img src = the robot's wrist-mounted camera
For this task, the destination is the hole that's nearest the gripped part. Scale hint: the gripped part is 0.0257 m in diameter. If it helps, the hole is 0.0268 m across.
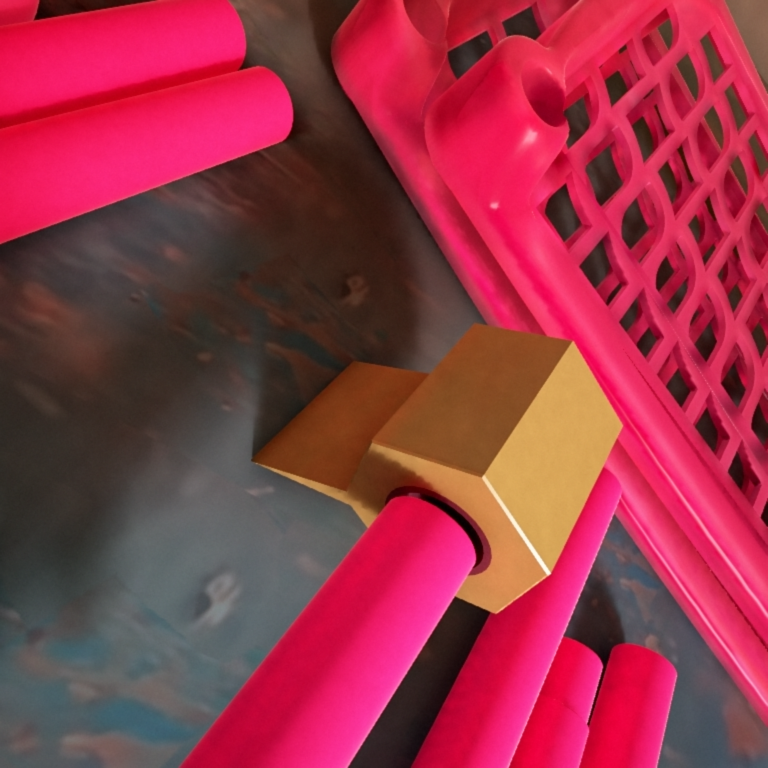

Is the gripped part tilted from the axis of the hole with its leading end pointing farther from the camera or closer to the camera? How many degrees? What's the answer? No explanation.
Closer, 3.1°
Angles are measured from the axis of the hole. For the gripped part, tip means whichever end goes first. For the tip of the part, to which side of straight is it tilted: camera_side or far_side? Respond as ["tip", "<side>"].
["tip", "camera_side"]
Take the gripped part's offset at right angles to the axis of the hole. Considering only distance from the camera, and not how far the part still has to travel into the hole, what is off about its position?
It is too close to the camera
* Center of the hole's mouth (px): [436, 532]
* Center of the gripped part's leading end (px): [430, 533]
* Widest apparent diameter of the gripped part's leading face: 105 px
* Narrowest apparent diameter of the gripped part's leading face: 49 px
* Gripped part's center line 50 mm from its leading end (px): [302, 714]
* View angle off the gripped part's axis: 62.0°
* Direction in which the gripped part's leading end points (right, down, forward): [0.56, -0.59, 0.58]
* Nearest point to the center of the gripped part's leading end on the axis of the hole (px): [427, 544]
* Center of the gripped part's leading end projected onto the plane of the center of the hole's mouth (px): [439, 520]
